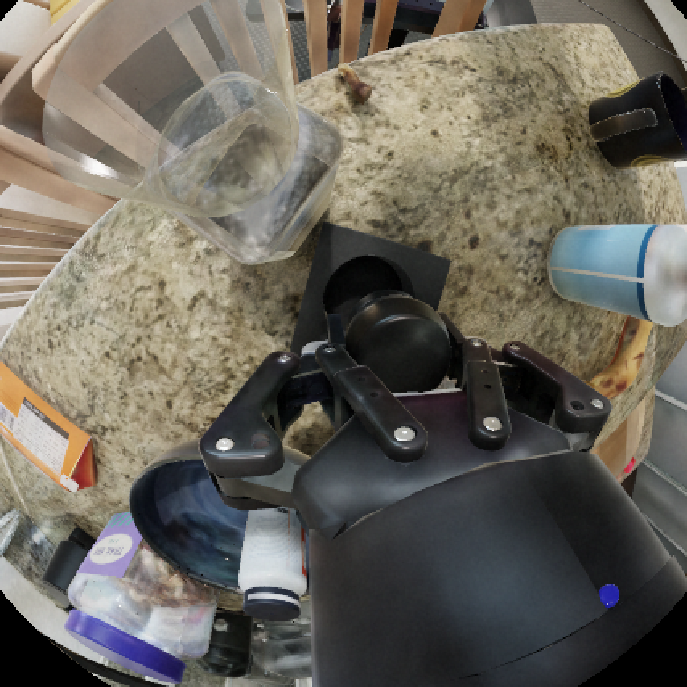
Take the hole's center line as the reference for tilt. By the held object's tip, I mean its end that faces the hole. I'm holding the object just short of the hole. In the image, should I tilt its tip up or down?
Down
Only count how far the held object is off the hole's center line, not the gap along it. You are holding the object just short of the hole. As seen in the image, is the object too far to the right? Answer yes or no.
Yes
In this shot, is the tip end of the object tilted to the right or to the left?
It's tilted to the right.
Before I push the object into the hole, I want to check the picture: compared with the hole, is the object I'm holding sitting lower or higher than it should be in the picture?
lower
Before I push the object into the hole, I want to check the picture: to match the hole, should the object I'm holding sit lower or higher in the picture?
higher
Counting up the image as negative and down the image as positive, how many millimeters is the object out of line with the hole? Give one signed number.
+15.2 mm
